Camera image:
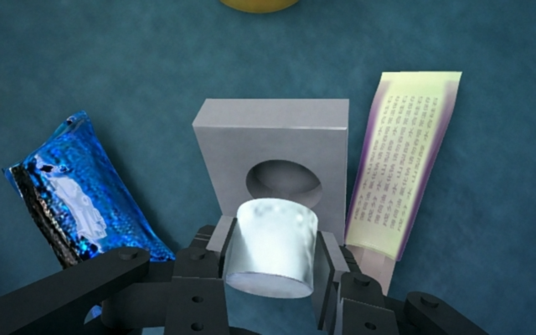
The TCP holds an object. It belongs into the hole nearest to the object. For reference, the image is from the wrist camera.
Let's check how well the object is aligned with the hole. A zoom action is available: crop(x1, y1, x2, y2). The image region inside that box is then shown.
crop(200, 145, 390, 335)
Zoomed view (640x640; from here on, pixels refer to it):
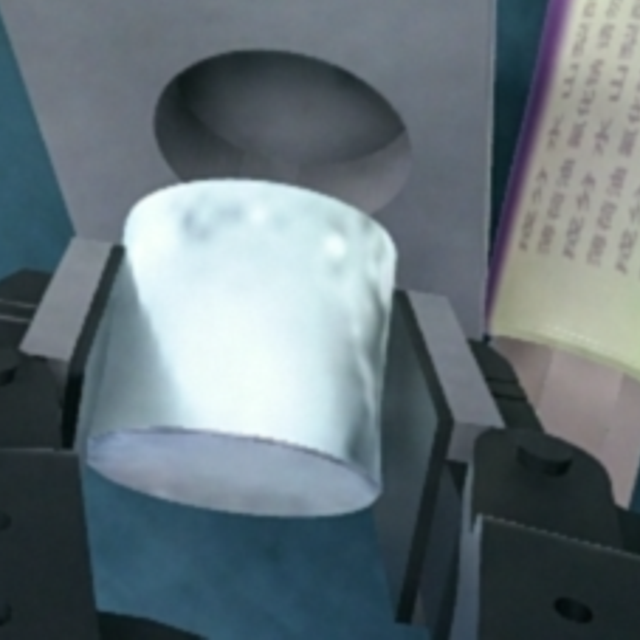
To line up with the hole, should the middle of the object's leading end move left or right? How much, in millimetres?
left, 0.2 mm
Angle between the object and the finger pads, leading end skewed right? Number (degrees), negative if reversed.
0
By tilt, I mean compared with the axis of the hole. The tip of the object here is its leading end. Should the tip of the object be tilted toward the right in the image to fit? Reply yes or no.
yes
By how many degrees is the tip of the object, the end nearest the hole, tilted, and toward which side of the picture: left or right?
5° to the left
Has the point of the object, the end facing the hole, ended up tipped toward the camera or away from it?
Toward the camera
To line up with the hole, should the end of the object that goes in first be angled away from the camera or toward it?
away
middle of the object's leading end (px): (260, 241)
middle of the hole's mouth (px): (280, 145)
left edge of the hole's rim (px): (153, 116)
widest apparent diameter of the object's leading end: 272 px
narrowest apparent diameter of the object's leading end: 115 px
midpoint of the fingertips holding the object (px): (245, 359)
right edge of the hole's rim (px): (408, 174)
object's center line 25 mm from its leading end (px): (235, 437)
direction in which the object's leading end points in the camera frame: [0.13, -0.84, 0.53]
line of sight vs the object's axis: 65°
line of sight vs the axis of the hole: 49°
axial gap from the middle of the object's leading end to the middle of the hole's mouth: 17.1 mm
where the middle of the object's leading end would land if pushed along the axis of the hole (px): (282, 143)
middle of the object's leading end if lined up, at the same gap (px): (258, 243)
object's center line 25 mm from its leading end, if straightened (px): (221, 416)
